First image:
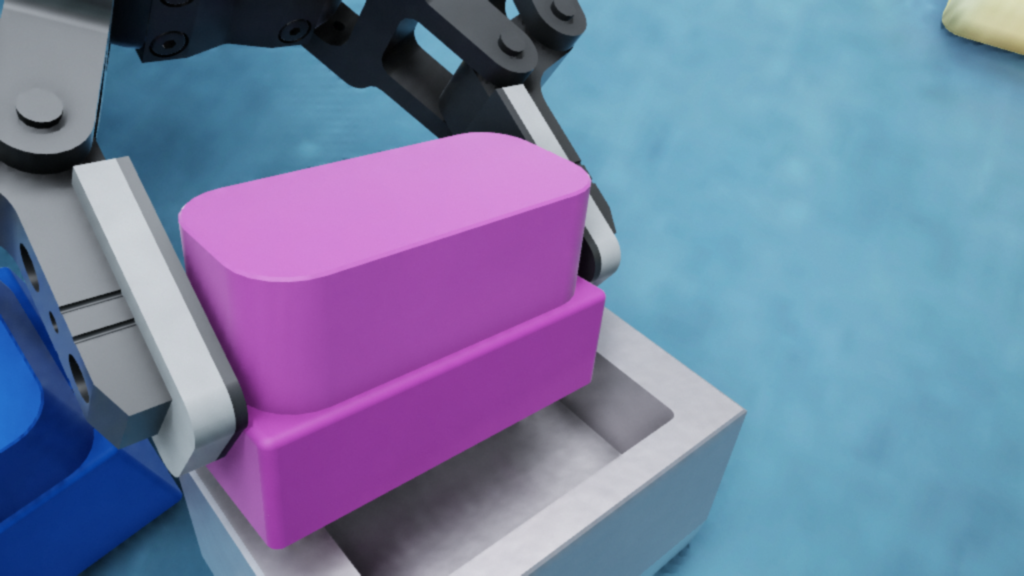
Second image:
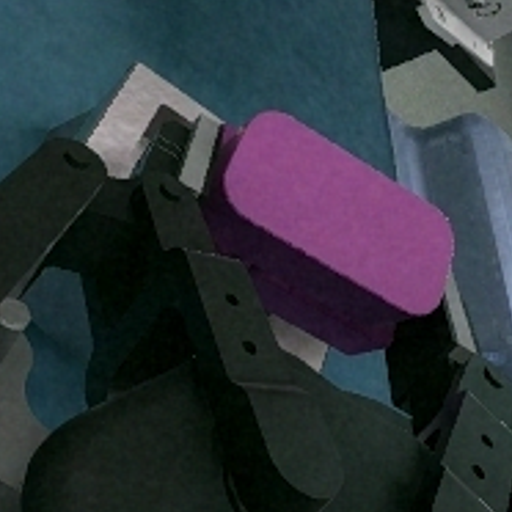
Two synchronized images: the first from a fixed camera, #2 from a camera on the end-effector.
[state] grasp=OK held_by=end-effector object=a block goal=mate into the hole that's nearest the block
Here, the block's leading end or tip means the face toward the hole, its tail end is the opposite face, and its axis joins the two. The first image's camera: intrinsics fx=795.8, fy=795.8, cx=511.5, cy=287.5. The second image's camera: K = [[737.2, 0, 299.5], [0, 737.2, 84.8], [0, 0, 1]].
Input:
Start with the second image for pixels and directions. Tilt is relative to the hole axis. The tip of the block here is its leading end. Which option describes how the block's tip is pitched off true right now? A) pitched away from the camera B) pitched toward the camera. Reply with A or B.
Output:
A
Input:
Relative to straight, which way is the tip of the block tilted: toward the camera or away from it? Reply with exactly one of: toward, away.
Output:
away
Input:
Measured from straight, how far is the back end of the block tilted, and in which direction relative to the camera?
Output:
7°, toward the camera
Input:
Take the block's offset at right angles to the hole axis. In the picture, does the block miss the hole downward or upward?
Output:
It misses downward in the picture.
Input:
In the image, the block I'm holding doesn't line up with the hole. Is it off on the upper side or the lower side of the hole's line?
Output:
lower
